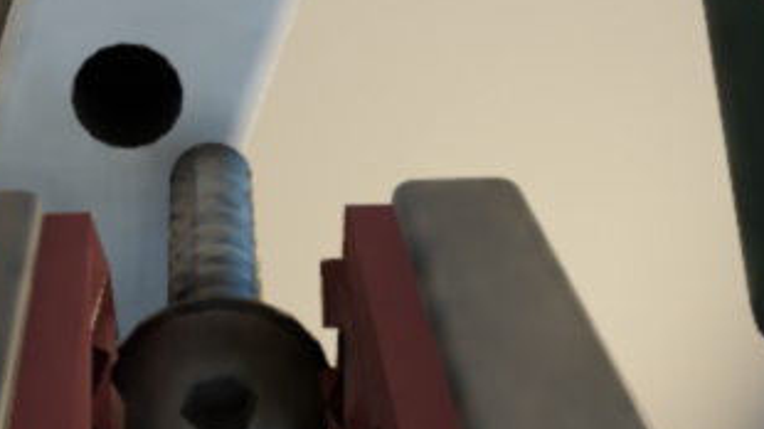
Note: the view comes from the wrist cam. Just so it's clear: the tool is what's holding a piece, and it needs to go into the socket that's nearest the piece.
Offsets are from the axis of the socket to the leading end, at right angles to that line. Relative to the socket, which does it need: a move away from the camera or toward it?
toward
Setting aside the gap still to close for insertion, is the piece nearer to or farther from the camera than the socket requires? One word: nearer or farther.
farther
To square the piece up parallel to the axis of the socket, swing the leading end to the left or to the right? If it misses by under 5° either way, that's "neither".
neither
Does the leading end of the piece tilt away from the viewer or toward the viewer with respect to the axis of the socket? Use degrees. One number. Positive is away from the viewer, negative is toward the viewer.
0
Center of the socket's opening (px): [127, 96]
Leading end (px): [211, 176]
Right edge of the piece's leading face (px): [252, 177]
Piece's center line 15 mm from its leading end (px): [215, 294]
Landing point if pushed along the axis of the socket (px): [210, 165]
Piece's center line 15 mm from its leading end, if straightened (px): [217, 296]
